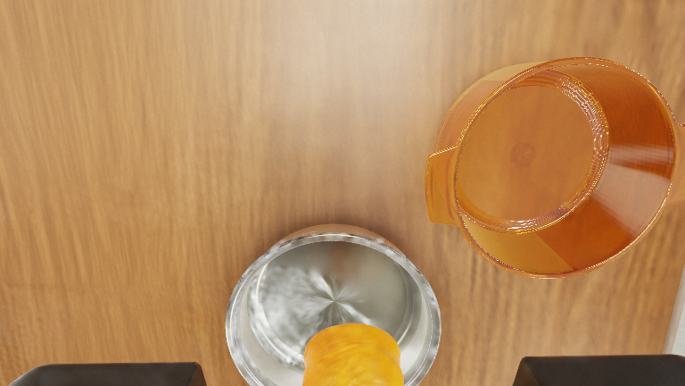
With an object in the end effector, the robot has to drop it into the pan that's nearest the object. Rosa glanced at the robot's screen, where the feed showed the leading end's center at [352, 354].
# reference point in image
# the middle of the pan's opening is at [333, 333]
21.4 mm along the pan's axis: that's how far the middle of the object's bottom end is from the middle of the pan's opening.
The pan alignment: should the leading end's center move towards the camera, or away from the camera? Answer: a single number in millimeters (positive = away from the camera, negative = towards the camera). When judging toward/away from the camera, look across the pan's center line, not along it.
+5.7

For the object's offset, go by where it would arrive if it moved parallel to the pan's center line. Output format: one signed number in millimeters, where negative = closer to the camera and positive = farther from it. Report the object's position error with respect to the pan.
-5.7

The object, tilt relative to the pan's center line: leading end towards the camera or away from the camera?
Towards

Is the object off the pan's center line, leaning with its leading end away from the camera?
No
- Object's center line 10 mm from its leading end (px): [352, 377]
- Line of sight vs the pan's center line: 35.3°
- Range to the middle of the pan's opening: 20.0 cm
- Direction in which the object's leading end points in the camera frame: [0.00, -0.52, 0.85]
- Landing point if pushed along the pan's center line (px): [351, 322]
